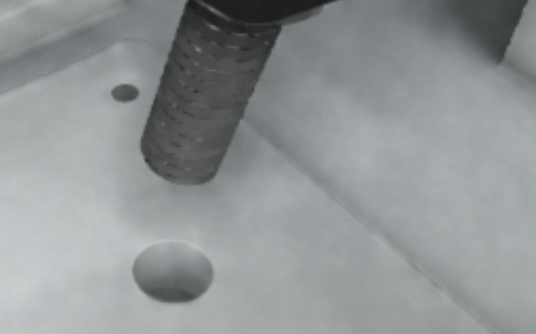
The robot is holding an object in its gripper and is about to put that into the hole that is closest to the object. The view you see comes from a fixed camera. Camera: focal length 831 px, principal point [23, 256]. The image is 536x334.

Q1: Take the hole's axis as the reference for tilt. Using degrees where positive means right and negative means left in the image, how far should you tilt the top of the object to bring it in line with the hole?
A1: -12°
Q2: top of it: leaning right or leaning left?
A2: right
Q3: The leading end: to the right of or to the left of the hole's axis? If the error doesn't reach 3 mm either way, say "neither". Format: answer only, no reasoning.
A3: neither
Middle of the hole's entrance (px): [172, 270]
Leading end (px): [178, 155]
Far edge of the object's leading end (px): [181, 127]
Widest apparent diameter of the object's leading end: 83 px
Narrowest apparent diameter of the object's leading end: 56 px
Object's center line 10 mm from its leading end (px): [209, 77]
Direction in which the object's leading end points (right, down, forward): [-0.12, 0.60, 0.79]
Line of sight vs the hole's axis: 38°
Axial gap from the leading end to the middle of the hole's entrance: 17.4 mm
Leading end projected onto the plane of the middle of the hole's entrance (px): [170, 265]
